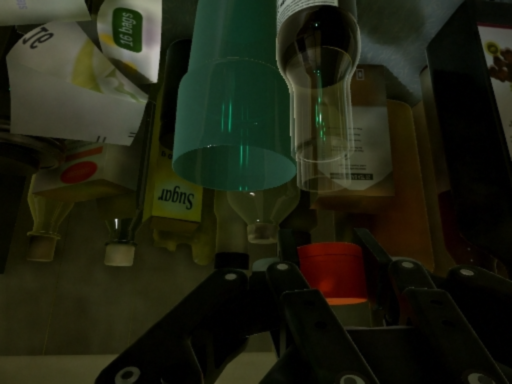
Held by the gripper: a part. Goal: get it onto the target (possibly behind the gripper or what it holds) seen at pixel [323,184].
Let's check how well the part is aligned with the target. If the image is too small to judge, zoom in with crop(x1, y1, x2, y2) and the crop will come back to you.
crop(240, 160, 420, 340)
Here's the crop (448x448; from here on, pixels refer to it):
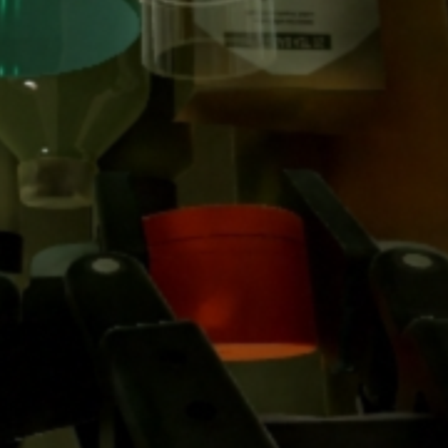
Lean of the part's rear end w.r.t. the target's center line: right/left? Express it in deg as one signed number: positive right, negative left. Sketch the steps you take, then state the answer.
Leading end at (213, 226)
20 mm back along its center line: (224, 338)
If it were straight, that would be at (218, 339)
The difference has a component of 5.6 px right
At about 5.78 px/mm, that's 5.6 / 5.78 = 1.0 mm
Its rear end leans asin(1.0 / 20) = 3° that way, so its leading end points left
Answer: +3
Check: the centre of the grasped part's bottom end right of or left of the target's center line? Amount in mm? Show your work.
Leading end at (213, 226), target at (208, 59)
Gap along the axis ≈ 32.7 mm
Pushed straight on, it lands at (205, 59)
Its miss has a component of 2.2 px left
Scale that way ≈ 5.17 px/mm
Offset = 2.2 / 5.17 = 0.4 mm
Answer: 0.4 mm left
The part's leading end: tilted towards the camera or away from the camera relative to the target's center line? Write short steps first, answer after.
If it were straight, the part would be seen about 82° from end-on
It's seen about 77° from end-on
Its rear end leans 82 - 77 = 5° towards the camera, so its leading end points away from the camera
Answer: away
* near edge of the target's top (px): (207, 36)
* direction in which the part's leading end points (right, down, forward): [-0.01, -0.92, 0.40]
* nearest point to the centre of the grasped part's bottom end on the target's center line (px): (215, 226)
